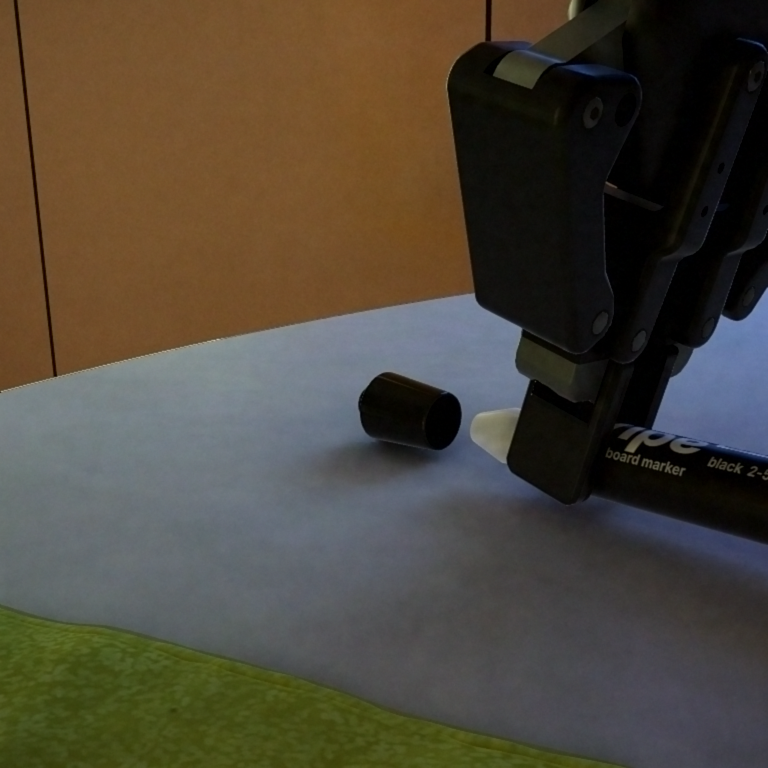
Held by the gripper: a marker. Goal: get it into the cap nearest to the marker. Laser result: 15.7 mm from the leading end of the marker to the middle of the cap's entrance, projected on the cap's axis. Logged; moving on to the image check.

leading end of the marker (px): [479, 427]
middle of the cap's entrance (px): [443, 421]
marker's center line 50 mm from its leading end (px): [649, 470]
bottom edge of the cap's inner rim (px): [435, 447]
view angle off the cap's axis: 52 deg
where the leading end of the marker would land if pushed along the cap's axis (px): [434, 415]
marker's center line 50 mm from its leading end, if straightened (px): [650, 474]
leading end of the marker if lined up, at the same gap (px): [488, 434]
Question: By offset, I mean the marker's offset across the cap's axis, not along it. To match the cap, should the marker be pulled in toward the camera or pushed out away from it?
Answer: Pushed out
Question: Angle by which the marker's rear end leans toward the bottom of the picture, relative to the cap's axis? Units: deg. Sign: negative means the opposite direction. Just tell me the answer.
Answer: -1
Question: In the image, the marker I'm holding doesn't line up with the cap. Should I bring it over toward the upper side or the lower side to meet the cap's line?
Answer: lower
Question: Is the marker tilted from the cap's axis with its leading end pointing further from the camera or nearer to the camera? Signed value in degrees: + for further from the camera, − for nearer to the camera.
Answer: +1
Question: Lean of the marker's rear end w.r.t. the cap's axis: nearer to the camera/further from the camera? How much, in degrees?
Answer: nearer, 1 deg
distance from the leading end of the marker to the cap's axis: 4.5 mm
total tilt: 1 deg
